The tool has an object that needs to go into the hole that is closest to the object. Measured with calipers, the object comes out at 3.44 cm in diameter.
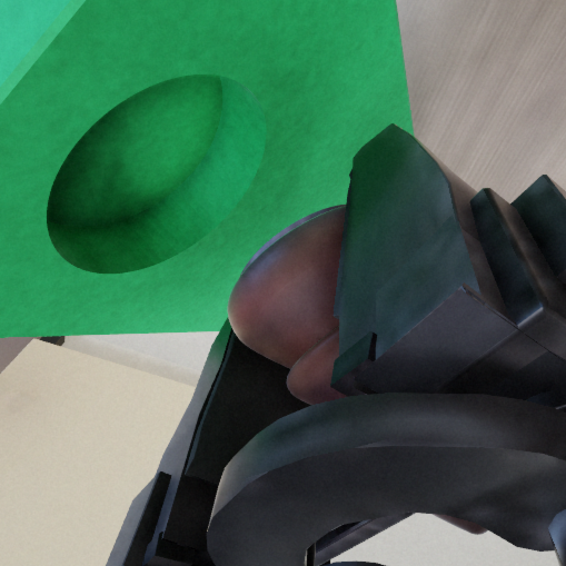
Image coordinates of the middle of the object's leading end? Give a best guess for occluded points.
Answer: (305, 256)
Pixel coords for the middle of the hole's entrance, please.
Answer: (173, 186)
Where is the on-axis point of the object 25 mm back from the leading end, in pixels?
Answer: (383, 375)
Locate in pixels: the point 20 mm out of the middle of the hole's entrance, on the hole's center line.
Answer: (258, 278)
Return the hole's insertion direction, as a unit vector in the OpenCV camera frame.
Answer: [-0.68, -0.70, 0.21]
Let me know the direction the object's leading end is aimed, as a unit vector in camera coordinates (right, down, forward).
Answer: [-0.53, -0.79, 0.30]
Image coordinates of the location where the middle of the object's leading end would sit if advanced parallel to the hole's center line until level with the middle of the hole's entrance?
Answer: (243, 193)
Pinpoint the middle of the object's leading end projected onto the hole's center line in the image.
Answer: (246, 264)
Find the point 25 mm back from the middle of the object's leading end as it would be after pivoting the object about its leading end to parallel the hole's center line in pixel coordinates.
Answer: (405, 358)
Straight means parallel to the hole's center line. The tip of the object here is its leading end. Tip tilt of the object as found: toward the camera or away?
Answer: As found, the tip is tilted 5° away from the camera.
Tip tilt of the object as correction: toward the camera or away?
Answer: As correction, the tip should be tilted 5° toward the camera.
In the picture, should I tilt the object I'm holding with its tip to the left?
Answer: Yes
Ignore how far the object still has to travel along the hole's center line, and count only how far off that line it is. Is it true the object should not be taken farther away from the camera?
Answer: Yes
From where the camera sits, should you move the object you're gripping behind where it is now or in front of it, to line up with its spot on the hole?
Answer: In front
